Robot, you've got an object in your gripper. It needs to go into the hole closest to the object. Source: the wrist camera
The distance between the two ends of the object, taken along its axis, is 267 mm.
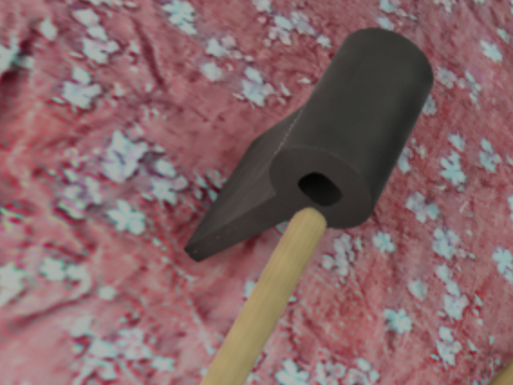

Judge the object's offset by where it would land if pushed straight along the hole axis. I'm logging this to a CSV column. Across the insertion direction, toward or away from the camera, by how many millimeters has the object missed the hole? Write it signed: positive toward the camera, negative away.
14
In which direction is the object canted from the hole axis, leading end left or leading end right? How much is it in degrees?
0 deg
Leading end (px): x=313, y=214
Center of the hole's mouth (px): x=320, y=189
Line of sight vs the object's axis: 53 deg
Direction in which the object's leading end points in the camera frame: [0.47, -0.78, 0.41]
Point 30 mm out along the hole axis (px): x=268, y=282
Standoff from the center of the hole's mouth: 18 mm
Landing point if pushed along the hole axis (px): x=343, y=159
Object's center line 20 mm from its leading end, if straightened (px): x=276, y=283
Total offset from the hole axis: 14 mm
